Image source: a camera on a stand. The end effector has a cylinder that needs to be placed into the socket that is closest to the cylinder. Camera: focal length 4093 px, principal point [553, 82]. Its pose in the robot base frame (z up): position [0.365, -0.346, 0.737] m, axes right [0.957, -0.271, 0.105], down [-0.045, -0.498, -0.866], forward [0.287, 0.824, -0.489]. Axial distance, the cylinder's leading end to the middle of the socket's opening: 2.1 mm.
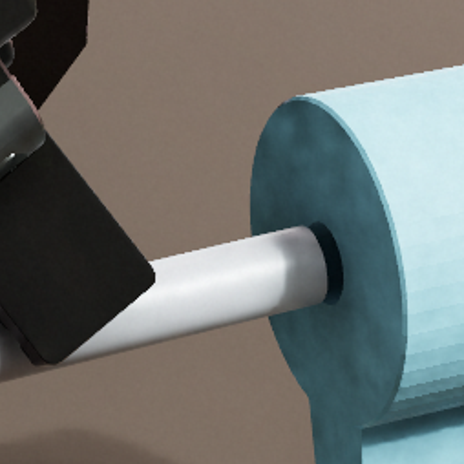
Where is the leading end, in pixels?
[311, 264]
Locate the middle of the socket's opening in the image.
[323, 263]
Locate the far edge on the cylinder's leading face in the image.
[297, 266]
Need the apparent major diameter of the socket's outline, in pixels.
85 px
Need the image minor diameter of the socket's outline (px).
36 px
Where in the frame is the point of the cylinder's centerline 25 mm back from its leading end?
[159, 301]
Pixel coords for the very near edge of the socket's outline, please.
[341, 259]
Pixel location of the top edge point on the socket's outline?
[315, 221]
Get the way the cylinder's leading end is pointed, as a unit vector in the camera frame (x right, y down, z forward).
[0.89, -0.20, 0.42]
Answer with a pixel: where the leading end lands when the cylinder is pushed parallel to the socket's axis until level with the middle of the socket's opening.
[324, 261]
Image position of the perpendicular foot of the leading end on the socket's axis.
[311, 266]
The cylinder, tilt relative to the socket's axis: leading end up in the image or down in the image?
up
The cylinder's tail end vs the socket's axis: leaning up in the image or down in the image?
down
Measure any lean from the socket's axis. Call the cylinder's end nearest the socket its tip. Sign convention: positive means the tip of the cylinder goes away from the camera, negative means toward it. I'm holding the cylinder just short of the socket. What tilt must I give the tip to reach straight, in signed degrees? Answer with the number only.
4
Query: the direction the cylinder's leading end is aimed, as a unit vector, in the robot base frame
[0.98, 0.21, 0.07]
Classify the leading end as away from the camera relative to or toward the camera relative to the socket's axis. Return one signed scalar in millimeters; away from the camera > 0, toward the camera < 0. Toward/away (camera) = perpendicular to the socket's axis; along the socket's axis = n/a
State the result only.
-0.4
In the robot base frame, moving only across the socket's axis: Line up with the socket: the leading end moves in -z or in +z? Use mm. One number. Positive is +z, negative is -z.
-0.5
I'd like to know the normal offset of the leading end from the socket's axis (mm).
0.5 mm
